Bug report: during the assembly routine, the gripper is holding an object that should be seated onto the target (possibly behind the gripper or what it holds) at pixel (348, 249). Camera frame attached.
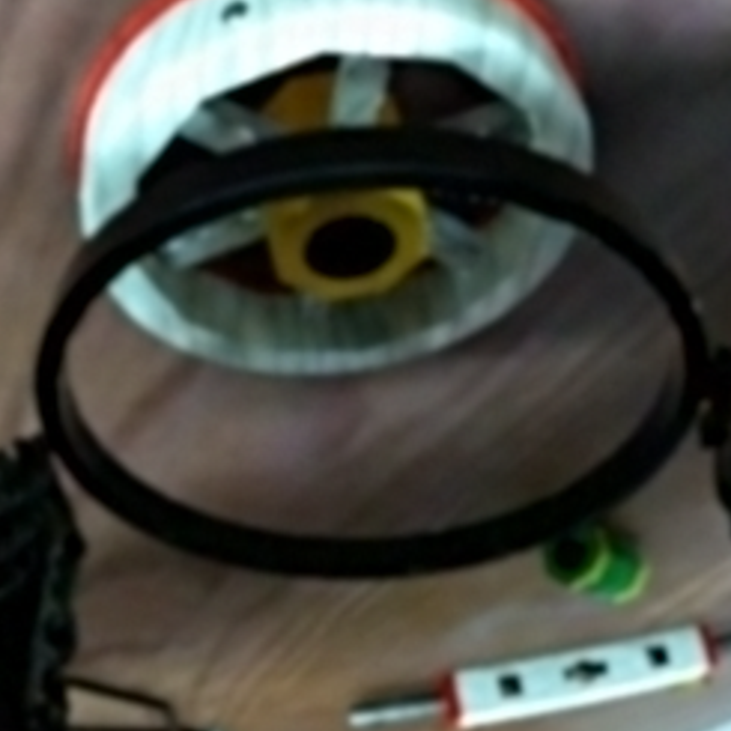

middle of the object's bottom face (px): [371, 391]
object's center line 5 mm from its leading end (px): [373, 428]
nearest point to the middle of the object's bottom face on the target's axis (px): [376, 388]
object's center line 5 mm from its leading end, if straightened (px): [379, 429]
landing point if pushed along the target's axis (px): [344, 251]
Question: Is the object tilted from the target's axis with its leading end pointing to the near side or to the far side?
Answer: far side
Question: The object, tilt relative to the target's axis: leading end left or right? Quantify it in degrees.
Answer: right, 6 degrees
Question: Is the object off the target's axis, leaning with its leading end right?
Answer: yes
